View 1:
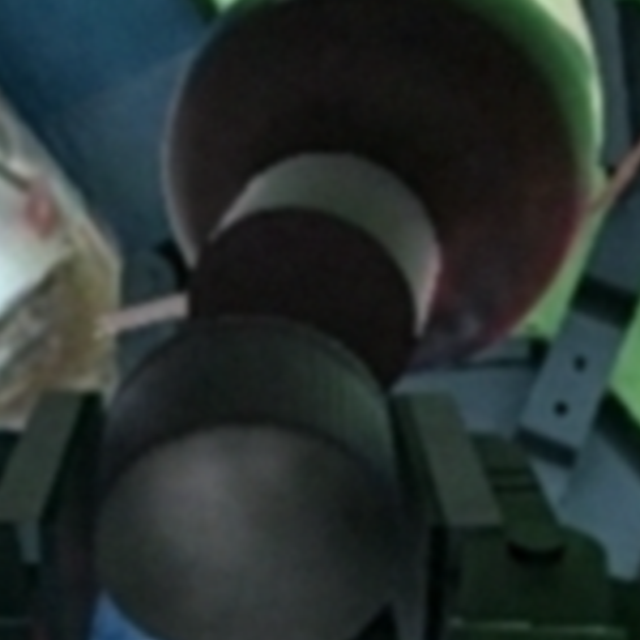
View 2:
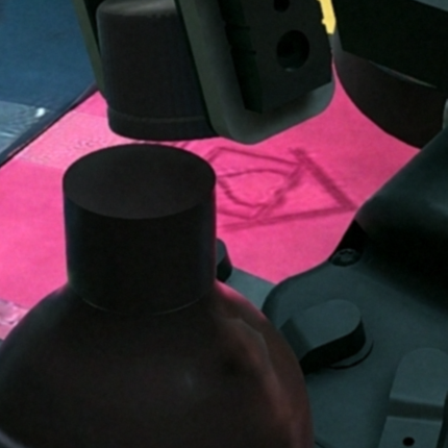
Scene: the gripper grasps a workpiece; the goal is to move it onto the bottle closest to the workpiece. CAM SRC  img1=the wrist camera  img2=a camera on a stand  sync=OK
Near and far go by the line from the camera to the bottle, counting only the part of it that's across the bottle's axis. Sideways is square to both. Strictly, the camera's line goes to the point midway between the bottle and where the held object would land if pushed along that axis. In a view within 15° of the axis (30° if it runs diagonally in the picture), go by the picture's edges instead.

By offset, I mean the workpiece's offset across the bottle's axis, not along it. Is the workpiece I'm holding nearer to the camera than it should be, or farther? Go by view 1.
It's farther than it should be.
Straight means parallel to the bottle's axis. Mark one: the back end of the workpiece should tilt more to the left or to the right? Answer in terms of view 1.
left
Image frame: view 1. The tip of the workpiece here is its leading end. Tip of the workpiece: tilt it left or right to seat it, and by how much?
Right by 14°
